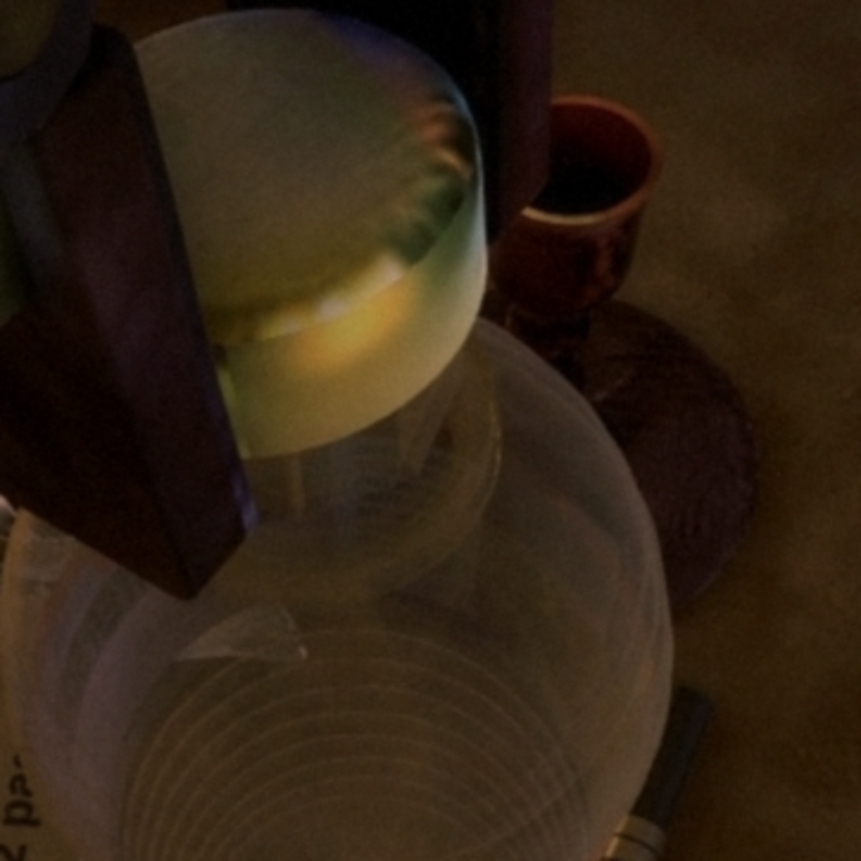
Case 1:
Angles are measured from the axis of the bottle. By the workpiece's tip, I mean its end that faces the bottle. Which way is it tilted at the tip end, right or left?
right

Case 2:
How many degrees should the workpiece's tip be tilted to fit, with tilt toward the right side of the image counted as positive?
-3°

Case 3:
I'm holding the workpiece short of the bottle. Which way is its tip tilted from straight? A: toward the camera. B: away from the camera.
A

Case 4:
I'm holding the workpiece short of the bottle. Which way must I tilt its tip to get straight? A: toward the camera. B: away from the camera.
B

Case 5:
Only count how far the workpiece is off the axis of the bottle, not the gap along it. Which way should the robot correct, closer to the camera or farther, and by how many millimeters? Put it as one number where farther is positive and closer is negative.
+2 mm

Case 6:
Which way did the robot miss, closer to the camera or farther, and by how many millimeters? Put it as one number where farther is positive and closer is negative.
-2 mm

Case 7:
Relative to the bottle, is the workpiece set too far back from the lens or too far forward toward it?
Too far forward toward the lens, 2 mm.

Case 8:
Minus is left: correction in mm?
2 mm

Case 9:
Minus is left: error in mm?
-2 mm
